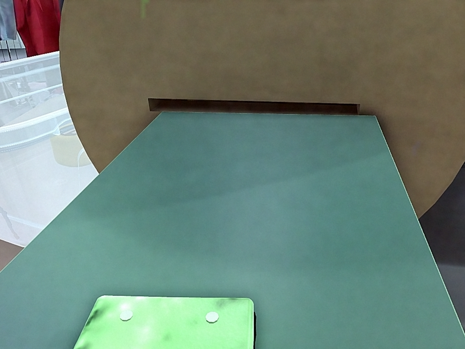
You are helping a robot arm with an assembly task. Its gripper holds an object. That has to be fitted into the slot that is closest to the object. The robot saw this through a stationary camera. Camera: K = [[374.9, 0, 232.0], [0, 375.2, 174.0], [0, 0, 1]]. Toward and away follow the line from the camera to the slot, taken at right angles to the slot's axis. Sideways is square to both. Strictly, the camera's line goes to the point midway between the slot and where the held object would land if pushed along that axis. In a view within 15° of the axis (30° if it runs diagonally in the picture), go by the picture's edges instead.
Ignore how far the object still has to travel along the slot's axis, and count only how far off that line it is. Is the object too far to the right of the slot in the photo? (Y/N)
Y

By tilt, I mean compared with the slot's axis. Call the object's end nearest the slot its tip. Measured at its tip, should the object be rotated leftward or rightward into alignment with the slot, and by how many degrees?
Rightward, 4°
